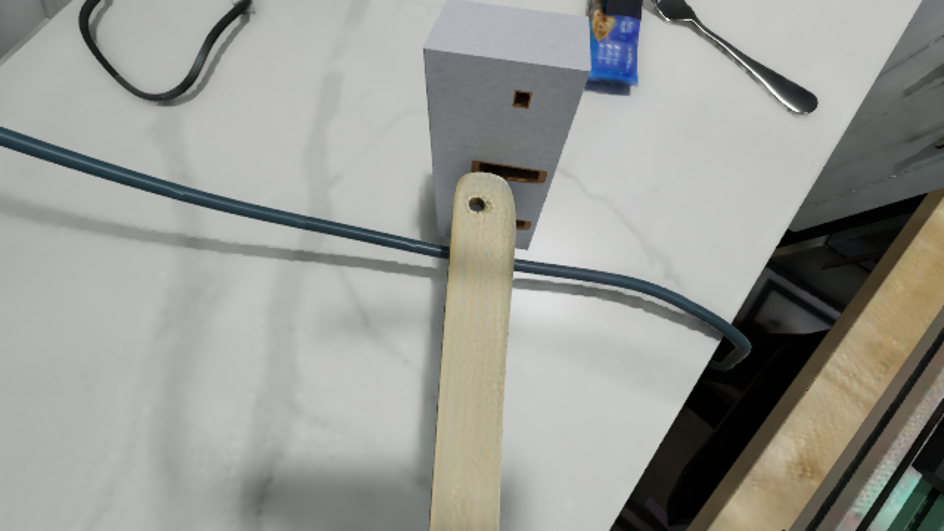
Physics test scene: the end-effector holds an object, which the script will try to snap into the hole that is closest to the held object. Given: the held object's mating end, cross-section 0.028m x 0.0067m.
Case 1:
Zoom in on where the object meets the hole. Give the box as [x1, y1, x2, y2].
[330, 110, 610, 390]
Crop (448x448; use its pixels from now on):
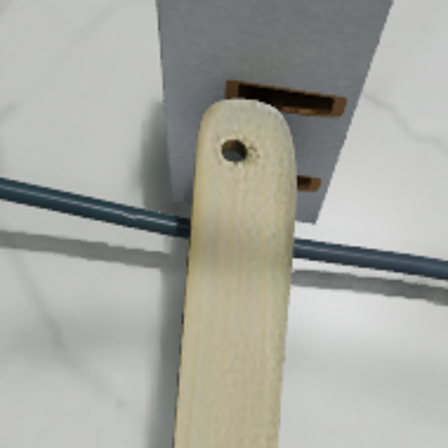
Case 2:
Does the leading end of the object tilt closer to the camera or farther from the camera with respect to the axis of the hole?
Closer
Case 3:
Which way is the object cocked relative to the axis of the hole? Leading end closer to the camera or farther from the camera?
Closer
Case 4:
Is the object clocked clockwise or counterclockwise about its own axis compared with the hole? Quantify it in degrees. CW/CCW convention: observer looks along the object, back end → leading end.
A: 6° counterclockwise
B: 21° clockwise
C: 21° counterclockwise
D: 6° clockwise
D
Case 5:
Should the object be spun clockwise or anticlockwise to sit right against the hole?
anticlockwise
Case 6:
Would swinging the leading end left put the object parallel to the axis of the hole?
No
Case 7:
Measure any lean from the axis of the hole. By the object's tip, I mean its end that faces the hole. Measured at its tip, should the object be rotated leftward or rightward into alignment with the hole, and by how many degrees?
Rightward, 8°
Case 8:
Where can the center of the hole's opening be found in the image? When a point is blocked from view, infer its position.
x=284, y=100
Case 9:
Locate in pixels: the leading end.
x=246, y=104
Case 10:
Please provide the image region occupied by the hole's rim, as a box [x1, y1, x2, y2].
[236, 84, 333, 114]
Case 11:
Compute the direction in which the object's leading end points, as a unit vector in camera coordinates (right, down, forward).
[0.05, -0.93, 0.37]
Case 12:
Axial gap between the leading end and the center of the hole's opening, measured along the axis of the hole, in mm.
3.9 mm
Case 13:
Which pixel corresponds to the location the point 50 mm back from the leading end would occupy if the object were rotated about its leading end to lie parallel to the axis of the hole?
x=215, y=248
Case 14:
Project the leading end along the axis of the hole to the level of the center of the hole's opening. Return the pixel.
x=248, y=95
